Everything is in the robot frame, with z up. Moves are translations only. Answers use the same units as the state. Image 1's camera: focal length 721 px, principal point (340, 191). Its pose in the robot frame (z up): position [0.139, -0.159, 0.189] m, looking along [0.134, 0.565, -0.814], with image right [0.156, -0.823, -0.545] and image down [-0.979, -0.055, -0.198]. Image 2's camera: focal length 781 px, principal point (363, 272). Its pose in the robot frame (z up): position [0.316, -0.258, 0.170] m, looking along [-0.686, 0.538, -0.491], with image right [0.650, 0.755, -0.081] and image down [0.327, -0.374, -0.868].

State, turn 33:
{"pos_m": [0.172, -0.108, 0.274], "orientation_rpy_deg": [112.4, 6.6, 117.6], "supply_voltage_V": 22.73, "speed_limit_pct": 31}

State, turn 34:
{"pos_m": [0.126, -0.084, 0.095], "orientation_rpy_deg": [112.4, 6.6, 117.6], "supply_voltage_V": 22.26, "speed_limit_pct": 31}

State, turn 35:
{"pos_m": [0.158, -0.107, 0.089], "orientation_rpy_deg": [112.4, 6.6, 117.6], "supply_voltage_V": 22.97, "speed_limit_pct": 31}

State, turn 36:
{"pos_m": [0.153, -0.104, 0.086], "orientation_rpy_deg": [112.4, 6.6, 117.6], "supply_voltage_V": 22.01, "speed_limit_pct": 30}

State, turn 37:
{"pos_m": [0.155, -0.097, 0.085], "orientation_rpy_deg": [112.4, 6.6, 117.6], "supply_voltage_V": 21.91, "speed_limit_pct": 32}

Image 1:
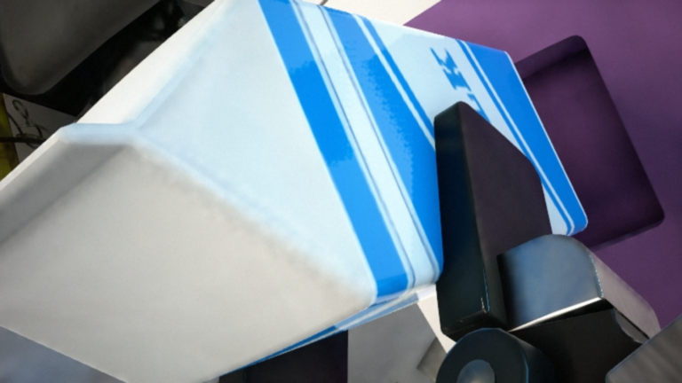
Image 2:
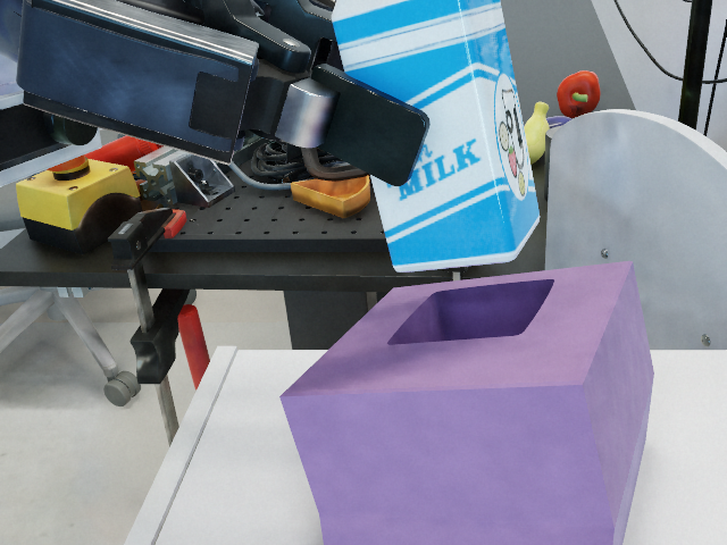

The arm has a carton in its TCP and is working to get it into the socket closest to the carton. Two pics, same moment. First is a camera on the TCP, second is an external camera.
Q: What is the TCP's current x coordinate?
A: 0.155
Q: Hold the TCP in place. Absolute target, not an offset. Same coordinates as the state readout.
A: [0.155, -0.097, 0.085]
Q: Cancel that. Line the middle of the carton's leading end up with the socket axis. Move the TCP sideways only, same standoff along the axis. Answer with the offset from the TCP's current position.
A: [0.001, -0.006, 0.000]
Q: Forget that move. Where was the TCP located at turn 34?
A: [0.126, -0.084, 0.095]
